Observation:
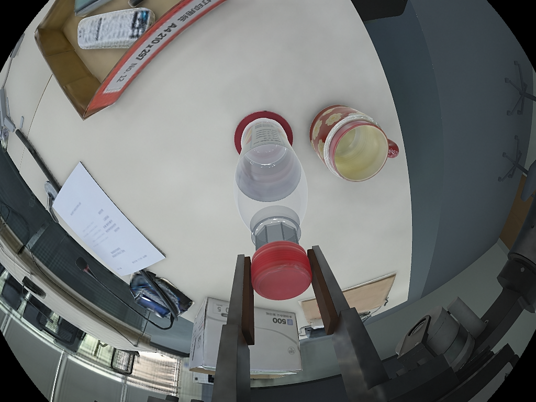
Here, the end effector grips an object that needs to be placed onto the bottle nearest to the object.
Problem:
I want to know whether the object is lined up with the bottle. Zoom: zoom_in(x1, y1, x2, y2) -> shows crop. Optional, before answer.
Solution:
zoom_in(230, 210, 330, 310)
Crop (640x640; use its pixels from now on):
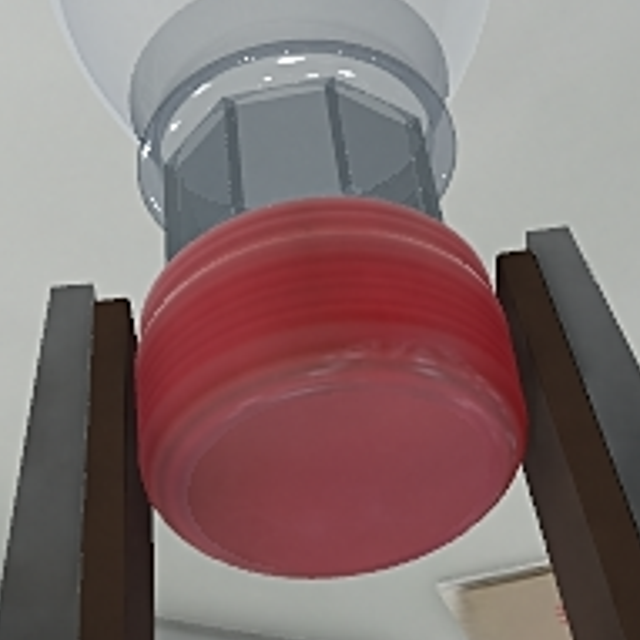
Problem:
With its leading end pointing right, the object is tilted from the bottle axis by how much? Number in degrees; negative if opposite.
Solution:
-1
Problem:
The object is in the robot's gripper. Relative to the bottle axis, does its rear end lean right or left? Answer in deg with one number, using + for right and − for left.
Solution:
+1
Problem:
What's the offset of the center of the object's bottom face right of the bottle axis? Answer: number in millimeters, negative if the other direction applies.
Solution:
-0.1
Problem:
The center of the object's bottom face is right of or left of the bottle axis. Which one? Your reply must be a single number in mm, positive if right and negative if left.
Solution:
-0.1
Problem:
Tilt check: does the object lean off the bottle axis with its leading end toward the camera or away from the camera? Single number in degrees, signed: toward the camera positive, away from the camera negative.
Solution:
-6
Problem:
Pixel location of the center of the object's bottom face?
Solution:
x=317, y=328
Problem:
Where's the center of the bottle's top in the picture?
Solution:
x=314, y=287
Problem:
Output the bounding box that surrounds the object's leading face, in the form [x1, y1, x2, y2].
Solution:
[139, 192, 493, 440]
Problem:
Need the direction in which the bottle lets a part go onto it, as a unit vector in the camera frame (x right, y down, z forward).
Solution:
[-0.06, -0.57, 0.82]
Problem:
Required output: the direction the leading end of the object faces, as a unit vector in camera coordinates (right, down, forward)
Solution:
[-0.06, -0.48, 0.87]
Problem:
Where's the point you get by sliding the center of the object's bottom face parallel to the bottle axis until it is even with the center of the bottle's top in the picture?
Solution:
x=313, y=291
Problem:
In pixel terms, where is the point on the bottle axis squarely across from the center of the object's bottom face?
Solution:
x=318, y=323
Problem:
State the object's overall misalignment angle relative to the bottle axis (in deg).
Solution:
6°
